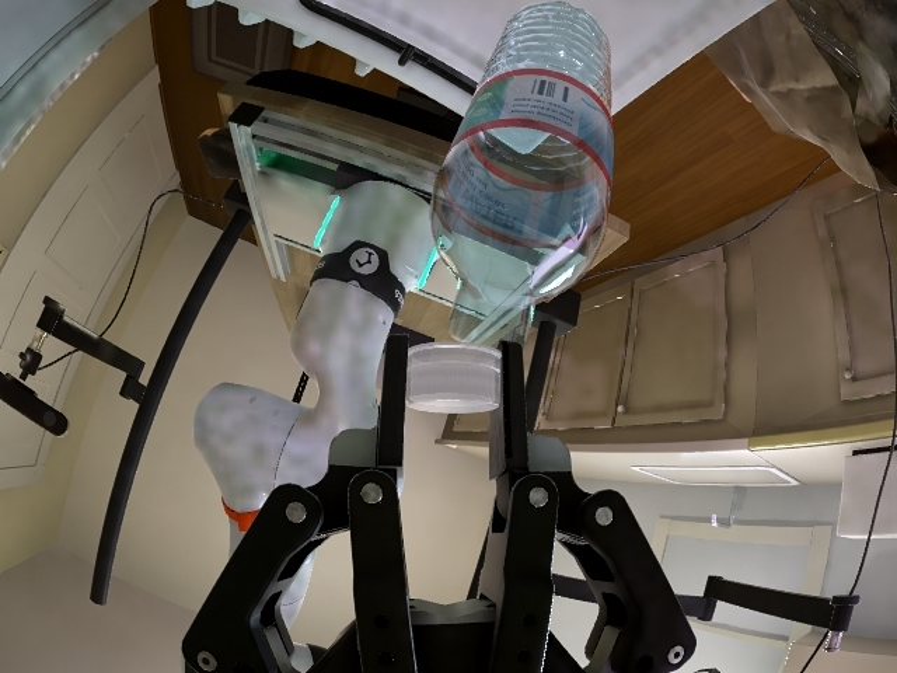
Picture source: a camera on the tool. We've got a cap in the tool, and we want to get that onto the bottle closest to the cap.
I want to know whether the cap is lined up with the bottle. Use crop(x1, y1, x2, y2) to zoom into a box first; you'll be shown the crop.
crop(370, 240, 590, 460)
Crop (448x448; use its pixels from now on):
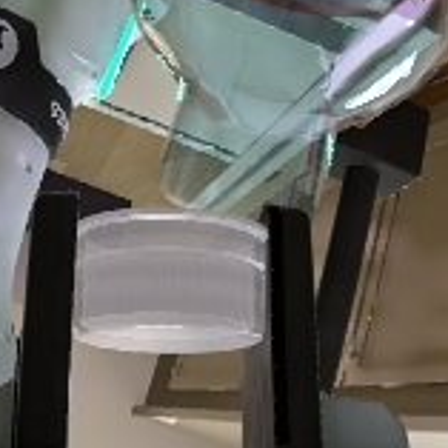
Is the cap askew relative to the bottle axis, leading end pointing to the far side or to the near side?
near side
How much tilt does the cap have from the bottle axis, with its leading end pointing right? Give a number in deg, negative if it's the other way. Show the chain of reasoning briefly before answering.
Leading end at x=169, y=236
10 mm back along its center line: x=168, y=306
If it were straight, that would be at x=149, y=302
The difference has a component of 19.0 px right
At about 7.24 px/mm, that's 19.0 / 7.24 = 2.6 mm
Its rear end leans asin(2.6 / 10) = 15° that way, so its leading end points left
Answer: -15
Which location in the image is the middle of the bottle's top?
x=235, y=198
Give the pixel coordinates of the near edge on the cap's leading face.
x=176, y=206
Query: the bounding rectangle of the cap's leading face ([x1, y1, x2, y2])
[69, 206, 270, 260]
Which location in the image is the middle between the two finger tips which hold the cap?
x=166, y=228
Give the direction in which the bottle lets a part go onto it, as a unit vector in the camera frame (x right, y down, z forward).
[0.28, -0.89, 0.36]
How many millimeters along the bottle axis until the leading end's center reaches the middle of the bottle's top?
8.2 mm
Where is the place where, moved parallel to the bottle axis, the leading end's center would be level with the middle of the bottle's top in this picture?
x=185, y=185
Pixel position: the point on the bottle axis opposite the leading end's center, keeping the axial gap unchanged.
x=221, y=251
